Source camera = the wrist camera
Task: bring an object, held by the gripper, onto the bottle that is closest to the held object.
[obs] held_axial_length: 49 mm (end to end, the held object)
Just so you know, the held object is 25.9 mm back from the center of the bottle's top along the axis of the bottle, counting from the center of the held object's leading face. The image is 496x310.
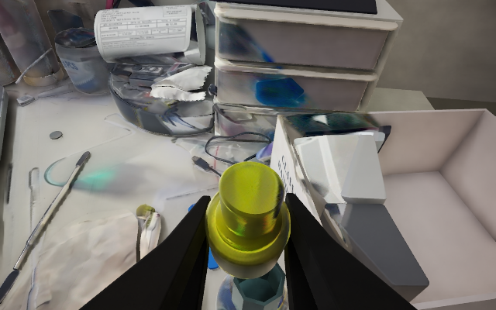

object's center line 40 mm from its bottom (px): (250, 200)
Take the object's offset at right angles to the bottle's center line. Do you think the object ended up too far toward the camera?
No
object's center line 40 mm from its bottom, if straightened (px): (254, 171)
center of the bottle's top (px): (260, 277)
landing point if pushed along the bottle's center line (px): (242, 269)
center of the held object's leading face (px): (245, 240)
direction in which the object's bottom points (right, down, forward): [-0.04, 0.52, 0.86]
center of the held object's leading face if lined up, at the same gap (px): (266, 249)
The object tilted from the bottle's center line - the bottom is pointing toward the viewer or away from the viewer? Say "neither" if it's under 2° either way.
away
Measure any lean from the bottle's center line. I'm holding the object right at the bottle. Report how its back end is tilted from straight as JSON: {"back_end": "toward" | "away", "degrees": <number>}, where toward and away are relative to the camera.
{"back_end": "toward", "degrees": 15}
